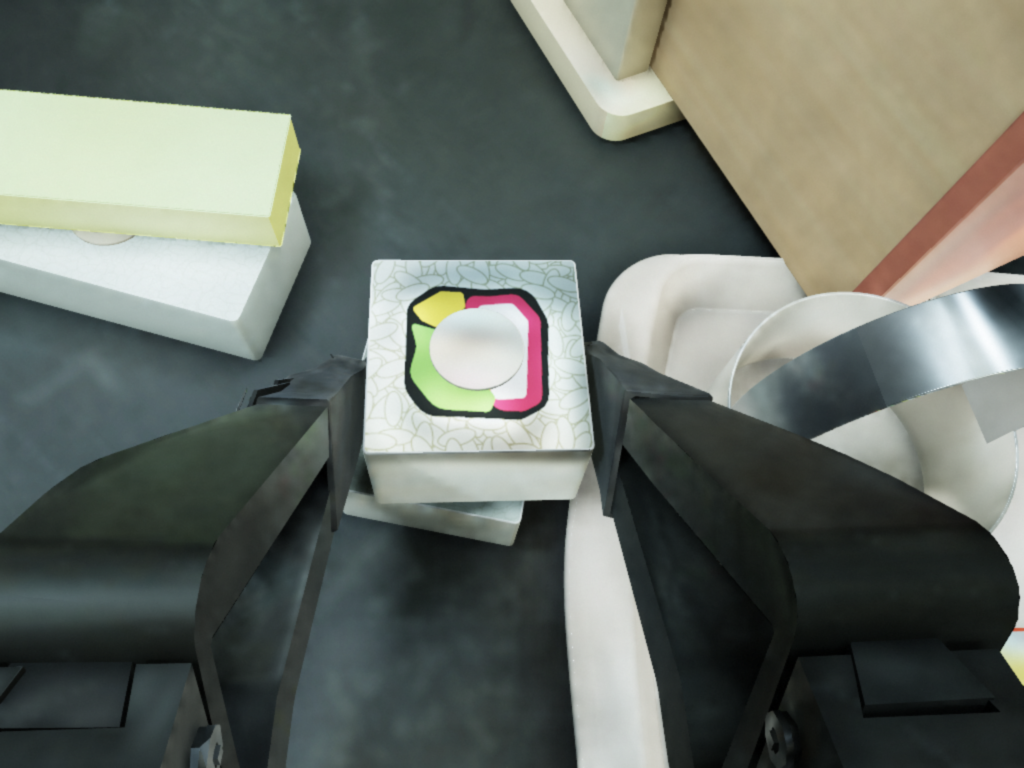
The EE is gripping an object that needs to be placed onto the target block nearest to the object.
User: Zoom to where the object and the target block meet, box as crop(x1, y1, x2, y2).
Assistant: crop(280, 180, 760, 660)
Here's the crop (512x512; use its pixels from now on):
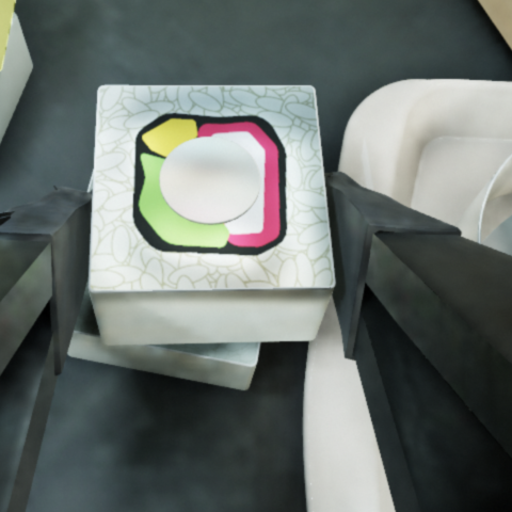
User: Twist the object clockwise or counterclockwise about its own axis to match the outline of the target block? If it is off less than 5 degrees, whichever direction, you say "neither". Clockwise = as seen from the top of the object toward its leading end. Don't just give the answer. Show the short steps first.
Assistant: Across its leading end, its midline runs from (105, 247) to (307, 244)
Matched to the target block, that would run from (109, 228) to (306, 264)
So it's rolled about 13° counterclockwise
Answer: clockwise
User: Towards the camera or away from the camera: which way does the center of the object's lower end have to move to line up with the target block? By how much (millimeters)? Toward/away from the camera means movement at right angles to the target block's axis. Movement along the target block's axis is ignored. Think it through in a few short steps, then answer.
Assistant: Leading end at (207, 246), target block at (174, 251)
Gap along the axis ≈ 3.5 mm
Pushed straight on, it lands at (207, 252)
Its miss has a component of 1.6 px towards the camera
Scale that way ≈ 5.05 px/mm
Offset = 1.6 / 5.05 = 0.3 mm
Answer: away, 0.3 mm
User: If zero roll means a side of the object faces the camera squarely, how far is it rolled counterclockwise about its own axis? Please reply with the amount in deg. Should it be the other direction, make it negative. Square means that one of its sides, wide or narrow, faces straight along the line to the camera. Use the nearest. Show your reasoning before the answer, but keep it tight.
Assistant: Across its leading end, its midline runs from (105, 247) to (307, 244)
Square to the camera, that would run from (106, 242) to (307, 250)
So it's rolled about 3° counterclockwise
Answer: 3
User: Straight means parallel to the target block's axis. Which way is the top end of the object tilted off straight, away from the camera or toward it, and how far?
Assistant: Away from the camera, 6 degrees
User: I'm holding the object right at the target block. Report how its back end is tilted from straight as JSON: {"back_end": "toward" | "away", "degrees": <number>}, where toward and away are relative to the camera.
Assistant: {"back_end": "away", "degrees": 6}
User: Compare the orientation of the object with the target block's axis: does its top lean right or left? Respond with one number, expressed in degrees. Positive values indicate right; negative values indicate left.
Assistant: 0
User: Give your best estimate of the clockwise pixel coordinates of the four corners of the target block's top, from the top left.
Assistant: (98, 145), (290, 182), (257, 367), (46, 327)
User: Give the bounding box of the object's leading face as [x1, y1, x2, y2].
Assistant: [102, 158, 315, 347]
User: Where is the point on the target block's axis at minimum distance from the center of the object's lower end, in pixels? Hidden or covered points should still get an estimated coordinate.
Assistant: (173, 244)
